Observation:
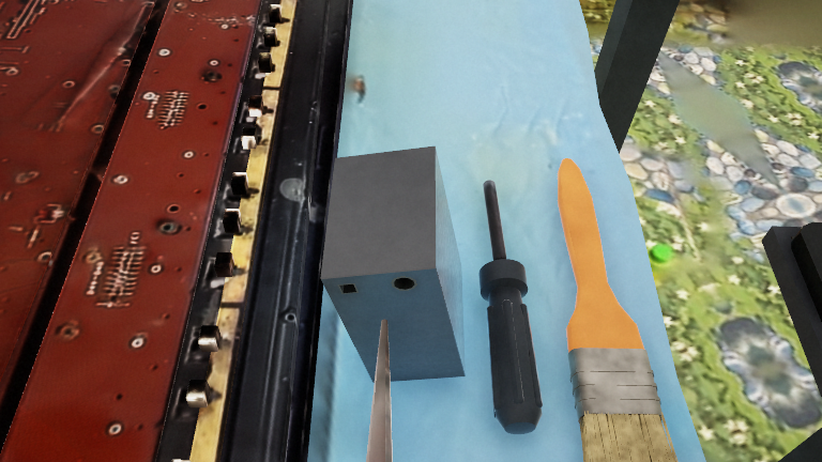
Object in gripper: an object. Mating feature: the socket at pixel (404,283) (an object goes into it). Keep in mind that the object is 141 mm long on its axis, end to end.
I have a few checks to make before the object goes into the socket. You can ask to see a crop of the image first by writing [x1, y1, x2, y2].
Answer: [320, 260, 490, 430]
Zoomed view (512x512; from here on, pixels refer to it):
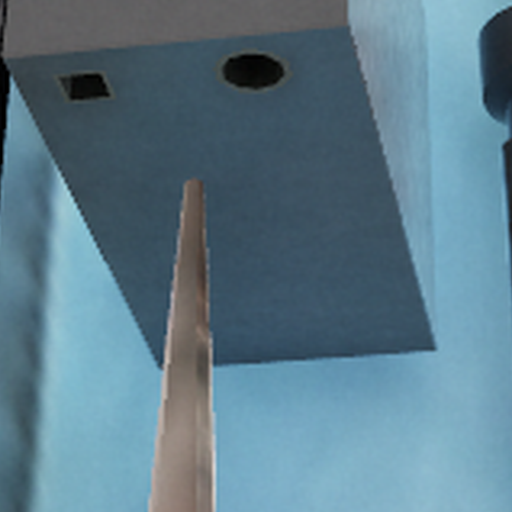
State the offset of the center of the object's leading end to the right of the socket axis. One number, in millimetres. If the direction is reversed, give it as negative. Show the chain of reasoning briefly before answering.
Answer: Leading end at (194, 184), socket at (252, 71)
Gap along the axis ≈ 12.5 mm
Pushed straight in, it lands at (199, 87)
Its miss has a component of 53.1 px left
Scale that way ≈ 9.05 px/mm
Offset = 53.1 / 9.05 = 5.9 mm
Final answer: -5.9
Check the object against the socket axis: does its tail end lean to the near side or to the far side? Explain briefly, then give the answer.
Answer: If it were straight, the object would be seen about 59° from end-on
It's seen about 47° from end-on
Its tail end leans 59 - 47 = 12° to the near side, so its leading end points to the far side
Final answer: near side
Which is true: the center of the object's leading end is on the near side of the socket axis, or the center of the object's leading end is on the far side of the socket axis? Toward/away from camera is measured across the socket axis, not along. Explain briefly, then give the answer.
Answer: Leading end at (194, 184), socket at (252, 71)
Gap along the axis ≈ 12.5 mm
Pushed straight in, it lands at (199, 87)
Its miss has a component of 17.9 px to the far side
Scale that way ≈ 5.08 px/mm
Offset = 17.9 / 5.08 = 3.5 mm
Final answer: far side
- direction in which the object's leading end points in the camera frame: [0.00, -0.63, 0.77]
